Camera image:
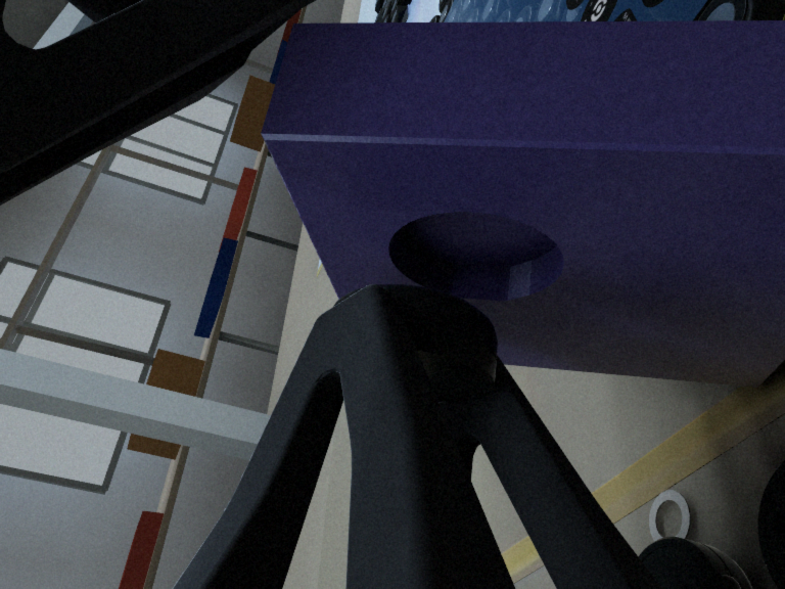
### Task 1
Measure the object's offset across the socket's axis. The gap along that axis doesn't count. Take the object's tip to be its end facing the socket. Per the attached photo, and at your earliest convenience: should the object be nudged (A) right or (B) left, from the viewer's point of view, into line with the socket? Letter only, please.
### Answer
A
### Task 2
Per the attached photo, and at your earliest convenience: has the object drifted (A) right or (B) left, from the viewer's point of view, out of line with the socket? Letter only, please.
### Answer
B
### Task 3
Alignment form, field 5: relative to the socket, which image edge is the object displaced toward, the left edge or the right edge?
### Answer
Left edge
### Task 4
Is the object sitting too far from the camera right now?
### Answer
Yes
